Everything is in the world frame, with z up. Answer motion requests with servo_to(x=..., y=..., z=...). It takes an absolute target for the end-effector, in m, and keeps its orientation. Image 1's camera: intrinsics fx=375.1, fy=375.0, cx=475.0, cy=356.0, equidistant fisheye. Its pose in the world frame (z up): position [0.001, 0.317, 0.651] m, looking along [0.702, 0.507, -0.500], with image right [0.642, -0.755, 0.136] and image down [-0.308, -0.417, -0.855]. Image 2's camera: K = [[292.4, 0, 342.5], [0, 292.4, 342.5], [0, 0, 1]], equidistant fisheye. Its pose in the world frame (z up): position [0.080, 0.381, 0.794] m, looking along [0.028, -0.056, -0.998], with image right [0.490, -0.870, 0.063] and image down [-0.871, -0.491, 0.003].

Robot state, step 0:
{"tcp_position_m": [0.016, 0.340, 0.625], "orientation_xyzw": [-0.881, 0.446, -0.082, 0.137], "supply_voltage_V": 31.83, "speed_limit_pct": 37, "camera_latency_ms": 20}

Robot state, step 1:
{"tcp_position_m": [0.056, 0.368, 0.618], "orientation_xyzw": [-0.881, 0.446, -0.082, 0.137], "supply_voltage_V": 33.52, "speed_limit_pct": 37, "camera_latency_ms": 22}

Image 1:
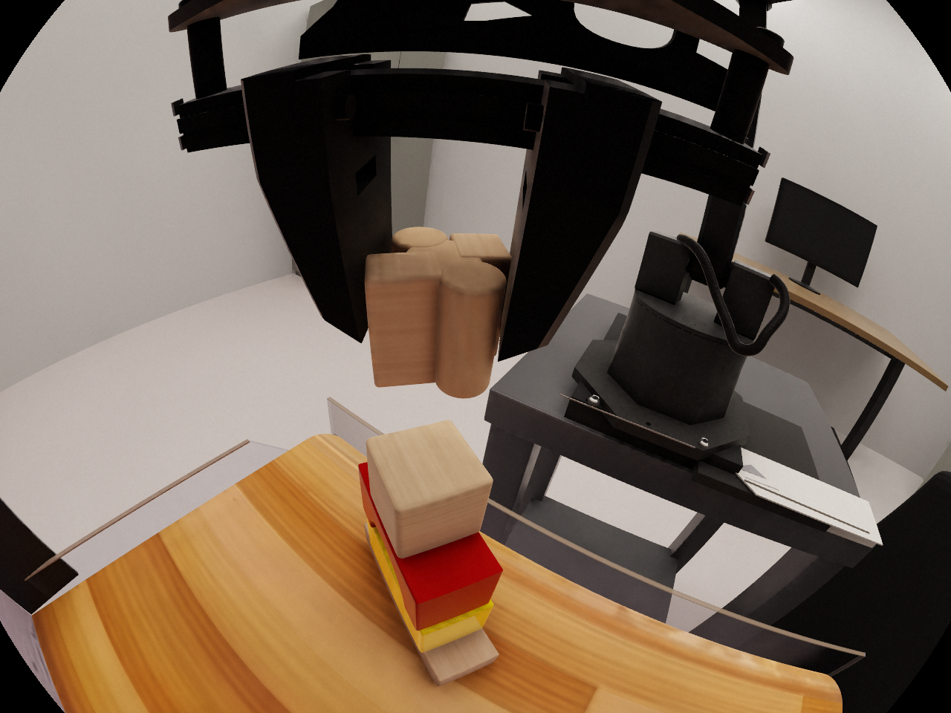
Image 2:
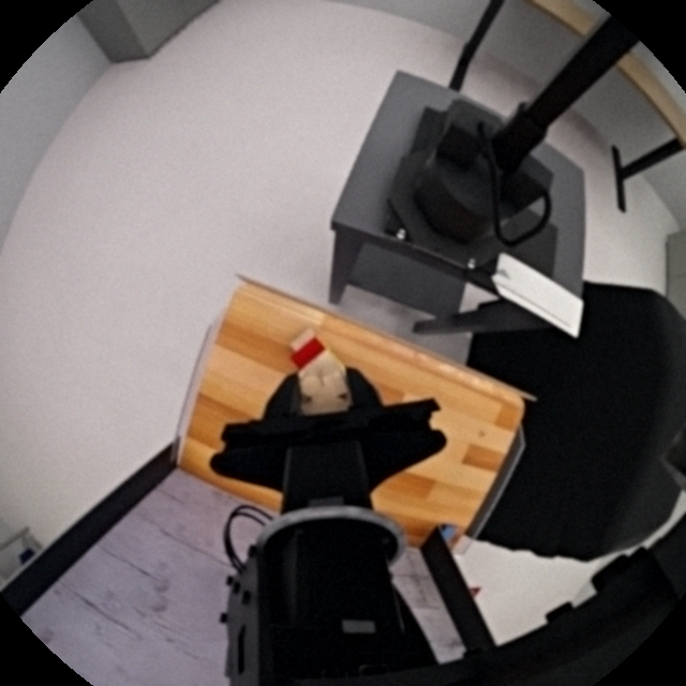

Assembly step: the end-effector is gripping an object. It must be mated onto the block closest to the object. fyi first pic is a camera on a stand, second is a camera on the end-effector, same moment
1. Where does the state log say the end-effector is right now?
[0.056, 0.368, 0.618]
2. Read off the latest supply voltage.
33.52 V
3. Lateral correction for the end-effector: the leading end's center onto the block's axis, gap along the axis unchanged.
servo_to(x=0.056, y=0.368, z=0.618)
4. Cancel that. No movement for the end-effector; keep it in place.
servo_to(x=0.056, y=0.368, z=0.618)
